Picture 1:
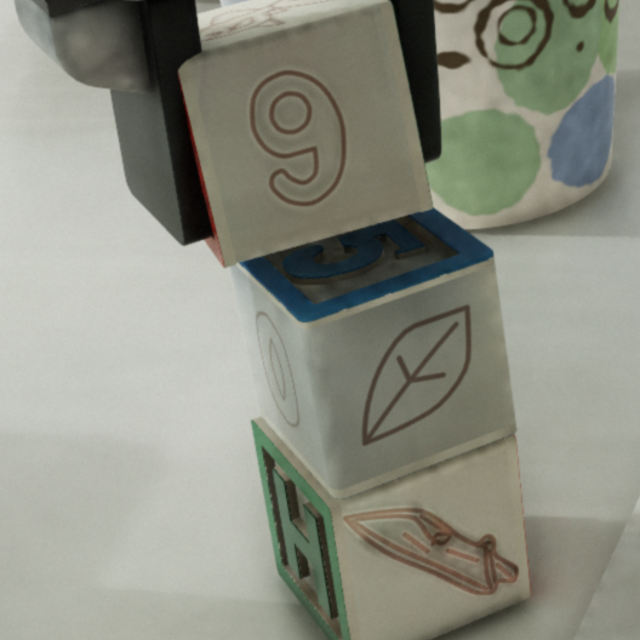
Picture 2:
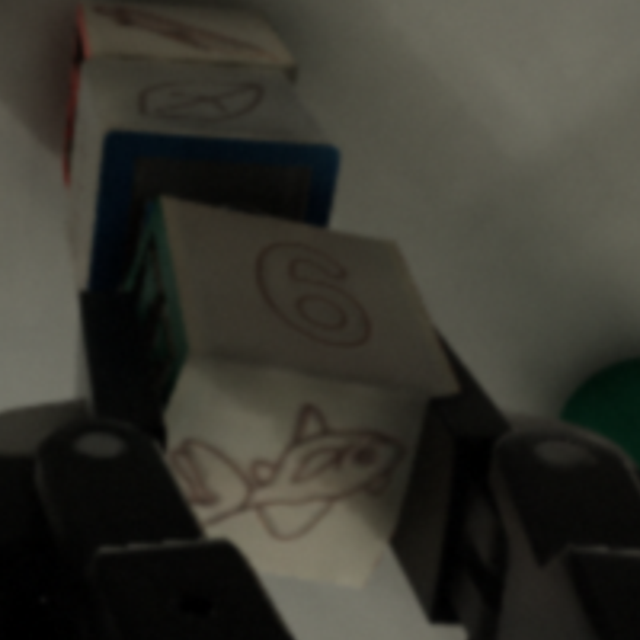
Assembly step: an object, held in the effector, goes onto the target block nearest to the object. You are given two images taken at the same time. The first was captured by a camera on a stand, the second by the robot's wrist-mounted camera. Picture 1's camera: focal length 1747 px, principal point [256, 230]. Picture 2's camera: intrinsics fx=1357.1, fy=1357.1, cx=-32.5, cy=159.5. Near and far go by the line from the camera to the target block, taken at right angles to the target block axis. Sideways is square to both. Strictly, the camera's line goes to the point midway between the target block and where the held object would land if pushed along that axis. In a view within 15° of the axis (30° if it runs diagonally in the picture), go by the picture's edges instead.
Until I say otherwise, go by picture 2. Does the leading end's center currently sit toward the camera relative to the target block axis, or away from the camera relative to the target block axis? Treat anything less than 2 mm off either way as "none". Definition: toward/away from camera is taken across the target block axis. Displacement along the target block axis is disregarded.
Away

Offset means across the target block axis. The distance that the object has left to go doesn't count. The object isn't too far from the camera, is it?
Yes, it is.

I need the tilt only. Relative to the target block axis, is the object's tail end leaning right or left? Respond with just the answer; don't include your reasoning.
Left

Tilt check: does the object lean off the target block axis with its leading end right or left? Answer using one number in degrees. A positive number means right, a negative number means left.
4

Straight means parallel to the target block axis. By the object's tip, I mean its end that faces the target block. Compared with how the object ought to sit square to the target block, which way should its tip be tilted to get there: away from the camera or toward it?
Away from the camera

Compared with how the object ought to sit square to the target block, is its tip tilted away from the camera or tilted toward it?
Toward it

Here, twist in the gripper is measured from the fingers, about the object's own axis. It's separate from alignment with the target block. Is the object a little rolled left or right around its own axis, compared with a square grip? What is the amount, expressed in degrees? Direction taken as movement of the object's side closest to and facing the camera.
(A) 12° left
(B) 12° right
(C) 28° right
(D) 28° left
B

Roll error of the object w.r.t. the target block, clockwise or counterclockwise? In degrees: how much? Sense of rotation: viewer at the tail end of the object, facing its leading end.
8° clockwise
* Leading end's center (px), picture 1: [305, 214]
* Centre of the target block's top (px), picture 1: [354, 247]
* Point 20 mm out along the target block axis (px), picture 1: [334, 118]
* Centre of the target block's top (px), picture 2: [208, 245]
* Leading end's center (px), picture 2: [238, 309]
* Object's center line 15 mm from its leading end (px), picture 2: [258, 388]
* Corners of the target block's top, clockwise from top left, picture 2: [104, 130], [345, 146], [306, 352], [79, 338]
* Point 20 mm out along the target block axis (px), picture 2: [237, 322]
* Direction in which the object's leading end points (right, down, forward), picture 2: [0.01, -0.52, 0.85]
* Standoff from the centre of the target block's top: 3.9 mm
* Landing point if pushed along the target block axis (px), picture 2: [232, 295]
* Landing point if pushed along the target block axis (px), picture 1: [309, 238]

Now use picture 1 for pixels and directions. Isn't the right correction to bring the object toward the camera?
Yes

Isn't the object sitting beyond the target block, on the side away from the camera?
Yes
